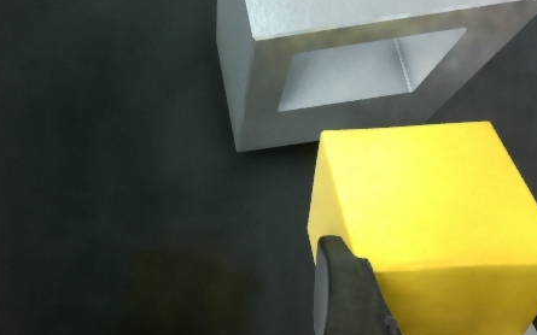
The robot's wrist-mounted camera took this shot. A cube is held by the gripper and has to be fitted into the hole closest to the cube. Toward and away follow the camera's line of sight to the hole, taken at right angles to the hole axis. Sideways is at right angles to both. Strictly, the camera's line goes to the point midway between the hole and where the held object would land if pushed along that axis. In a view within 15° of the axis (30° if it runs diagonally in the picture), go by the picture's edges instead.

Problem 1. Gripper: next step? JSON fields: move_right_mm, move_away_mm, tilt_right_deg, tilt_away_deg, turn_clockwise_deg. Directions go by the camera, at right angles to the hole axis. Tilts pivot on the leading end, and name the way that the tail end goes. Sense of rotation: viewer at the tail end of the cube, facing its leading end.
{"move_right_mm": -0.2, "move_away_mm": 0.0, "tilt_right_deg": -4, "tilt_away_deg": 27, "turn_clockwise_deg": -2}
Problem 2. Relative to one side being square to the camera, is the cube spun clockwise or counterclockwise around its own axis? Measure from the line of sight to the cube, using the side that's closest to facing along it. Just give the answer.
Clockwise
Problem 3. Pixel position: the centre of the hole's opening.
[361, 74]
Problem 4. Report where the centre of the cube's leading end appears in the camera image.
[390, 178]
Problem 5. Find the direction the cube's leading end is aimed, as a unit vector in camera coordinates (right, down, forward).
[0.00, -0.68, 0.73]
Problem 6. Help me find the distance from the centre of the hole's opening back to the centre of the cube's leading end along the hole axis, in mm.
25.8 mm
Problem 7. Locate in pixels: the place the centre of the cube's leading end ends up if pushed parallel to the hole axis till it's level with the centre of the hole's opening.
[362, 74]
